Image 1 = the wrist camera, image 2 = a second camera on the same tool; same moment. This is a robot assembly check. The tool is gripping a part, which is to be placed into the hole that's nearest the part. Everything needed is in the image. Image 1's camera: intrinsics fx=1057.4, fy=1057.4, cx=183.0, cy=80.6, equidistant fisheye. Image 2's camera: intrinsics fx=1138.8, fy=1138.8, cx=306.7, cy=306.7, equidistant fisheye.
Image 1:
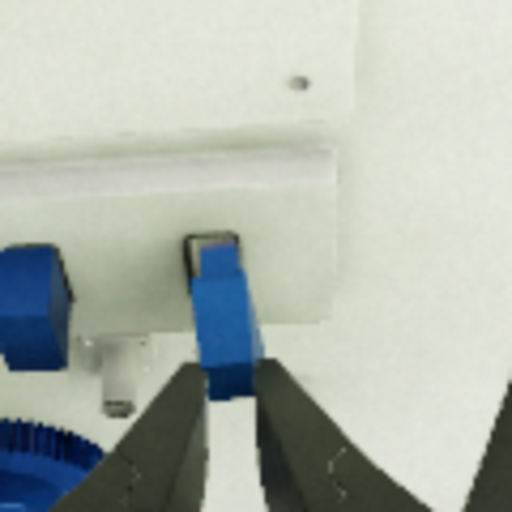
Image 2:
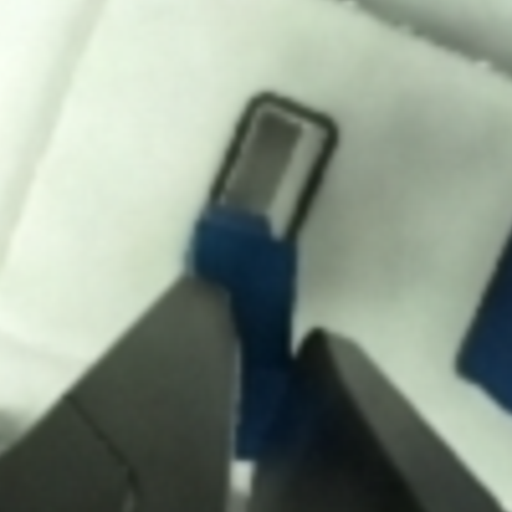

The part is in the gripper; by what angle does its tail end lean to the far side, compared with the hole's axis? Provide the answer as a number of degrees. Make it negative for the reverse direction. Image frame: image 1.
-12
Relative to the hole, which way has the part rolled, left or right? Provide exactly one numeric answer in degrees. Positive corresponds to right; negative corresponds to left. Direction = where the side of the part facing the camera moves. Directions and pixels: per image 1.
-7
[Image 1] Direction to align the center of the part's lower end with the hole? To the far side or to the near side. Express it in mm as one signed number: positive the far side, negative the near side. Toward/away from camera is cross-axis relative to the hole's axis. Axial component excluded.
10
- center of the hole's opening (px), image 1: (213, 267)
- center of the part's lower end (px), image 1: (227, 278)
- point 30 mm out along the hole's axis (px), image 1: (218, 398)
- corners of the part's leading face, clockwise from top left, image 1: (199, 247), (235, 241), (253, 308), (219, 314)
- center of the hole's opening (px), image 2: (260, 199)
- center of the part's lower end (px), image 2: (214, 286)
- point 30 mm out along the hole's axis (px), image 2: (312, 250)
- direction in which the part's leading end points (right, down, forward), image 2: [-0.10, -0.42, 0.90]
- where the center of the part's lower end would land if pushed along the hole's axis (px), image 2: (205, 267)
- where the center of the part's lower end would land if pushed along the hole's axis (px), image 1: (225, 238)
